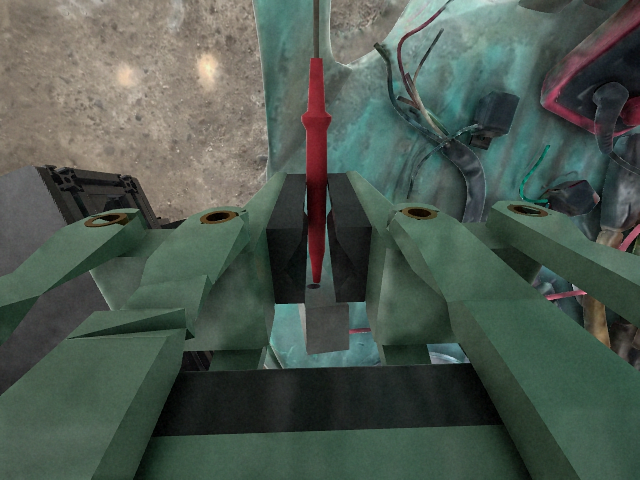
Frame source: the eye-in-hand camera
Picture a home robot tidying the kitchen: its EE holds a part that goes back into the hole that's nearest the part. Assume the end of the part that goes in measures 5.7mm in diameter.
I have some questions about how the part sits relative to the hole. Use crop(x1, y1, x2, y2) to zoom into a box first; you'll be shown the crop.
crop(260, 210, 370, 320)
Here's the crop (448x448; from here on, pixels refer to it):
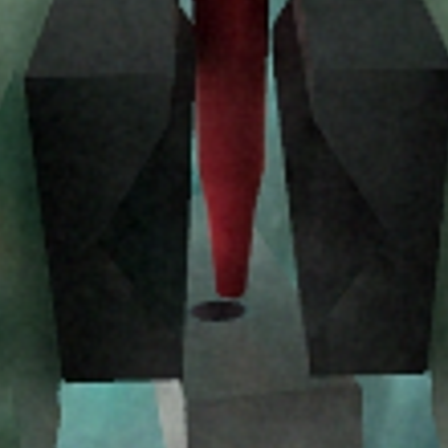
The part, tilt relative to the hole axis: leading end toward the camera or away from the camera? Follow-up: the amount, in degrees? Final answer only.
Away, 22 degrees
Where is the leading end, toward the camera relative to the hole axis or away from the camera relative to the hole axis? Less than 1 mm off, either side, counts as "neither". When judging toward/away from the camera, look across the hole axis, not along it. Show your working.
Leading end at [231, 288], hole at [218, 310]
Gap along the axis ≈ 4.7 mm
Pushed straight in, it lands at [232, 326]
Its miss has a component of 15.8 px toward the camera
Scale that way ≈ 2.91 px/mm
Offset = 15.8 / 2.91 = 5.4 mm
Final answer: Toward
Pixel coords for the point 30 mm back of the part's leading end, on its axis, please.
[230, 70]
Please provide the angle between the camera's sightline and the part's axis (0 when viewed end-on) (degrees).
49 degrees
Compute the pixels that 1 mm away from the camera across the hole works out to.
2.8
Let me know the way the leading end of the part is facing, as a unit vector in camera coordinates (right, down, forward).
[0.00, 0.85, 0.53]
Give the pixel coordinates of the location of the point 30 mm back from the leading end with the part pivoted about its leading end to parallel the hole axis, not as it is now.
[223, 39]
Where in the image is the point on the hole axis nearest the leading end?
[216, 274]
